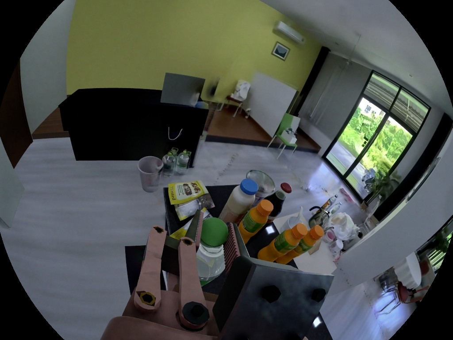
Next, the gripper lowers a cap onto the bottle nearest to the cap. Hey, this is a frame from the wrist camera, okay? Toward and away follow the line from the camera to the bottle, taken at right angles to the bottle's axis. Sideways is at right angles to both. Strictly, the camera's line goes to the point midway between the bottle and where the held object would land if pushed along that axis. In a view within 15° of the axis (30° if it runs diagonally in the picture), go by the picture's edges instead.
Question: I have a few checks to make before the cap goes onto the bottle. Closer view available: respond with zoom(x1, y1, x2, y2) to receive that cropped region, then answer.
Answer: zoom(150, 180, 250, 280)
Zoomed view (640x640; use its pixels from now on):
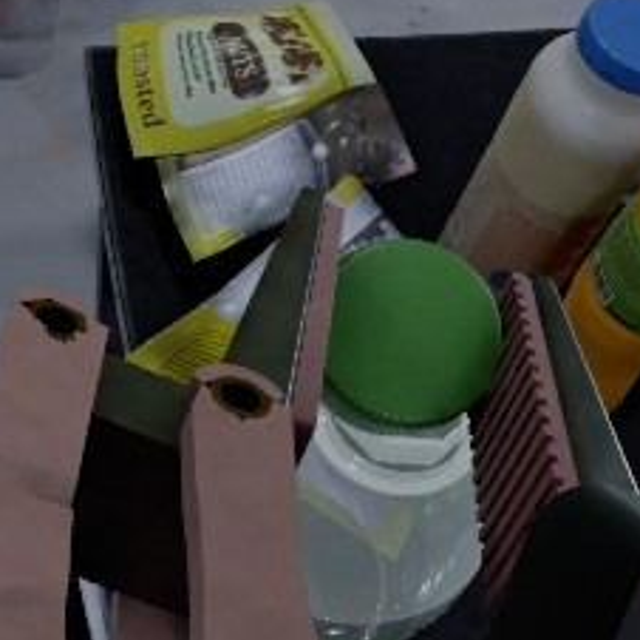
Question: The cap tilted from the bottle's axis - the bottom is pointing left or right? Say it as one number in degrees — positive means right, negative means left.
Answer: -8
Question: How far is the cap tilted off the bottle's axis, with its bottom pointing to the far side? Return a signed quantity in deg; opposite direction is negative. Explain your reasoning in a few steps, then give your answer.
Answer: If it were straight, the cap would be seen about 30° from end-on
It's seen about 18° from end-on
Its top leans 30 - 18 = 12° to the near side, so its bottom points to the far side
Answer: 12
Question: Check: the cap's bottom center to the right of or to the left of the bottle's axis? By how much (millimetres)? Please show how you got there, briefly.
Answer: Bottom at (390, 344), bottle at (415, 381)
Gap along the axis ≈ 5.3 mm
Pushed straight on, it lands at (382, 358)
Its miss has a component of 40.3 px left
Scale that way ≈ 6.4 px/mm
Offset = 40.3 / 6.4 = 6.3 mm
Answer: 6.3 mm left
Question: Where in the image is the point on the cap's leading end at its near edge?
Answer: (339, 419)
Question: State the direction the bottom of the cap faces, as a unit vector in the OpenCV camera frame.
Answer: [-0.34, 0.52, 0.78]
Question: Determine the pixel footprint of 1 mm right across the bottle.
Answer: 6.4
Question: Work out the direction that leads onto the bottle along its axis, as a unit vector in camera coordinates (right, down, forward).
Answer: [-0.32, 0.73, 0.61]
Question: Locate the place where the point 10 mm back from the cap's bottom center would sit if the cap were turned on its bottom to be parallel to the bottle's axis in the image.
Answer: (407, 314)
